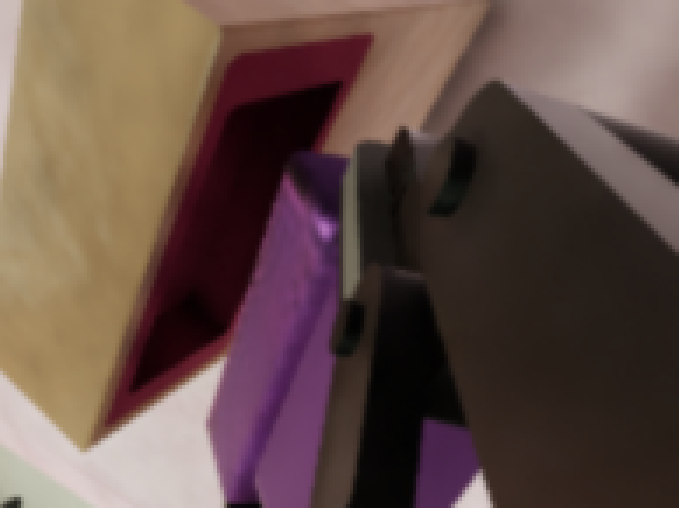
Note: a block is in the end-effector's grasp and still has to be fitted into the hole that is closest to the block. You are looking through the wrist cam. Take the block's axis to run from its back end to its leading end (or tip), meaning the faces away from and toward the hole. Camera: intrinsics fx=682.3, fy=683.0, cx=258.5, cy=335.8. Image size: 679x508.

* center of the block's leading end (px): [321, 315]
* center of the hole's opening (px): [228, 249]
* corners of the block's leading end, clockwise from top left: [291, 148], [469, 171], [341, 425], [204, 428]
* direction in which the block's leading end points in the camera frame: [-0.24, -0.68, 0.69]
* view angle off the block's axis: 47°
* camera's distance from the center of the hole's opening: 12.8 cm
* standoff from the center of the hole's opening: 21 mm
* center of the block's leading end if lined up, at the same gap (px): [313, 318]
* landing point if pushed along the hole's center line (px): [237, 247]

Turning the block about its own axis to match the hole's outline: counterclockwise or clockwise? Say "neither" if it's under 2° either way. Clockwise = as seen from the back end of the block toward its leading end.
clockwise

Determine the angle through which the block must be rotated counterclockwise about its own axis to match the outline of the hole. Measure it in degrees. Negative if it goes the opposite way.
-3

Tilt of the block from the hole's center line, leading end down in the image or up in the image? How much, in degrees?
19° up

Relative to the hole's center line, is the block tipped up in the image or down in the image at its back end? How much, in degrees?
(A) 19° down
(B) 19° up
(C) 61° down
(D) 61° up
A

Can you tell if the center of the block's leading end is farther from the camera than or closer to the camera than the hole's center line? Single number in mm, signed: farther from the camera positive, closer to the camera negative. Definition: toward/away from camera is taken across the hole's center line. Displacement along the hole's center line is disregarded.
3

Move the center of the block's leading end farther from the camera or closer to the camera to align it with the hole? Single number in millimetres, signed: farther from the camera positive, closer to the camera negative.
-3

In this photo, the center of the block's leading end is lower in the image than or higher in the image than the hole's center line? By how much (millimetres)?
1 mm higher

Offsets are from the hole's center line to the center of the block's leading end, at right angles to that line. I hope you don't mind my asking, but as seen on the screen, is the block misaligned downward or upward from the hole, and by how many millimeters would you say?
Upward, 1 mm

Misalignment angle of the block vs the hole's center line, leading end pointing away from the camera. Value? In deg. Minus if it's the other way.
35

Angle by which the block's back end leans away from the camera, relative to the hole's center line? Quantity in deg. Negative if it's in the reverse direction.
-35
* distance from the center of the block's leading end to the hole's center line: 3 mm
